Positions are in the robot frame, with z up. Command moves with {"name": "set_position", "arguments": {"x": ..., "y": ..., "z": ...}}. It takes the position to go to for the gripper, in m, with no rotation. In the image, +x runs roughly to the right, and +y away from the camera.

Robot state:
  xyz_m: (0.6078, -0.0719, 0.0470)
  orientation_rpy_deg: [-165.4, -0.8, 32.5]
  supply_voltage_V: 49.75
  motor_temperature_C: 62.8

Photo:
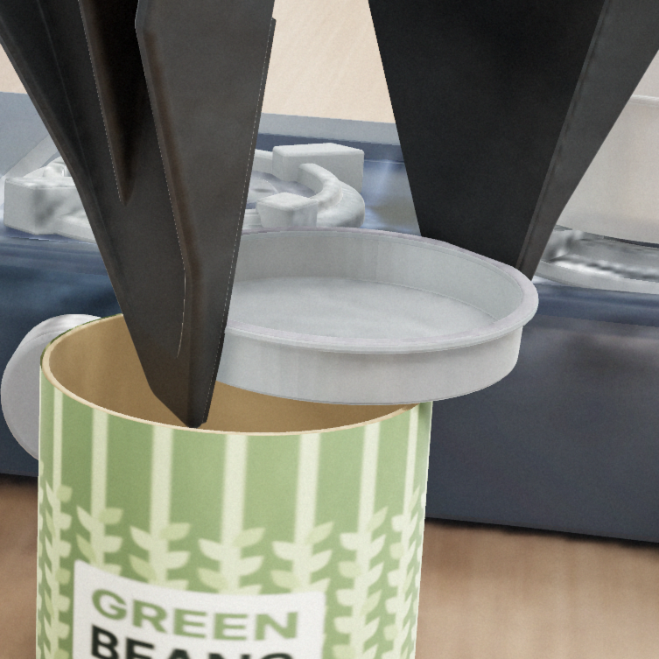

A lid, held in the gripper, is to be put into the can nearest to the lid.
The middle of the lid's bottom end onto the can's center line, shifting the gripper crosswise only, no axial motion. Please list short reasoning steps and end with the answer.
Now at (0.6078, -0.0719, 0.0470)
Move by (-0.0175, -0.0085, 0.0000)
x: 0.6078 - 0.0175 = 0.5903
y: -0.0719 - 0.0085 = -0.0804
z: 0.0470 + 0.0000 = 0.0470
=> {"name": "set_position", "arguments": {"x": 0.5903, "y": -0.0804, "z": 0.0470}}
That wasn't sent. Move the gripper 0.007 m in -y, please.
{"name": "set_position", "arguments": {"x": 0.6078, "y": -0.0789, "z": 0.0470}}
